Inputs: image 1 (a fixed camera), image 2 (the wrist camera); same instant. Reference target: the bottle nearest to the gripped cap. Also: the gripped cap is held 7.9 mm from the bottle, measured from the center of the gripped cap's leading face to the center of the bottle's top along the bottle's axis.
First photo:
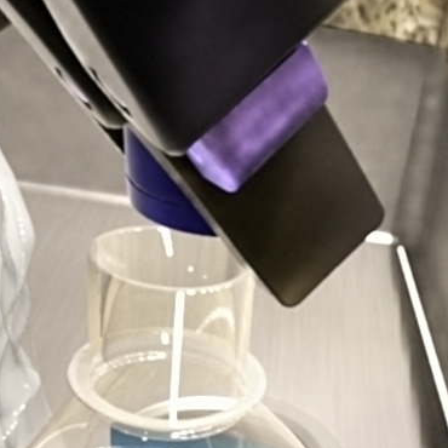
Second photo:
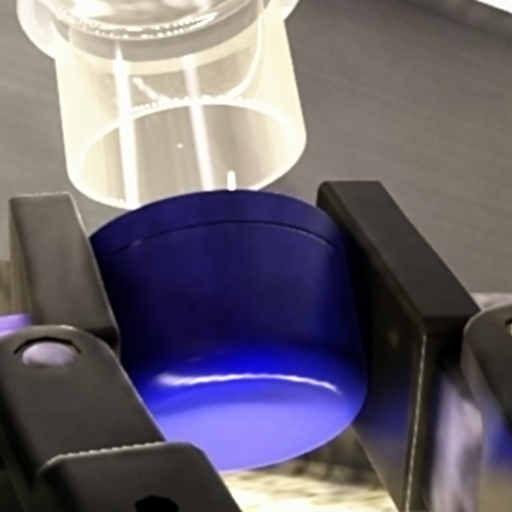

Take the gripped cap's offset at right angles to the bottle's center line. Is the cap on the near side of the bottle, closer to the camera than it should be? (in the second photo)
No
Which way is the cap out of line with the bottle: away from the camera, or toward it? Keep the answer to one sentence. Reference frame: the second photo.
It is out of line away from the camera.
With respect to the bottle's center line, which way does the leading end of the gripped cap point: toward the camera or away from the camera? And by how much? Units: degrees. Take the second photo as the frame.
away, 6°
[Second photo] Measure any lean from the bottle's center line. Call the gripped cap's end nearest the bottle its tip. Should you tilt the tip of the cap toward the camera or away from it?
toward
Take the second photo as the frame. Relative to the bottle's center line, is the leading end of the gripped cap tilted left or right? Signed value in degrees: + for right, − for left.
-1
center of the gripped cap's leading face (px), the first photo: (227, 197)
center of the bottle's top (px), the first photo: (173, 257)
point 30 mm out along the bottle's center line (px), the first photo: (179, 48)
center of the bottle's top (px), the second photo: (185, 156)
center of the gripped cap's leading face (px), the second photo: (203, 262)
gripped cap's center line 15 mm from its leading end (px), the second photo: (223, 385)
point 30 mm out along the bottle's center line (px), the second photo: (226, 425)
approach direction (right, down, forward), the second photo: [-0.06, -0.89, 0.45]
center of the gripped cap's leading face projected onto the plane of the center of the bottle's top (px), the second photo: (193, 198)
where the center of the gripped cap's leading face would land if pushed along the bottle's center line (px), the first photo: (224, 245)
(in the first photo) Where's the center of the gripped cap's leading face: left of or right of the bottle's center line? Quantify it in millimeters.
right, 8 mm
